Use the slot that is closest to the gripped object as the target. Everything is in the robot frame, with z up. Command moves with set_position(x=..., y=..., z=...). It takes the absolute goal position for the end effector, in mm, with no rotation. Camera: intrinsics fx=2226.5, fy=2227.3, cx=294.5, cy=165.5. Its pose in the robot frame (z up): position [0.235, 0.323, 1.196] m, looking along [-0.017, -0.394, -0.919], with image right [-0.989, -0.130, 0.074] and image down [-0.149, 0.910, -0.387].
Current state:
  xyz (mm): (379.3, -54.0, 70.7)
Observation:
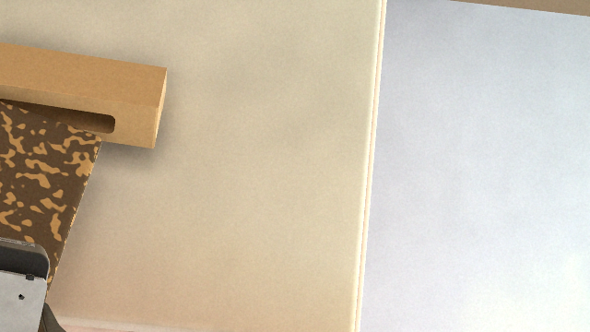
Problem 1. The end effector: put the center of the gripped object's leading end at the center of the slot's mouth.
set_position(x=375.6, y=-58.2, z=68.0)
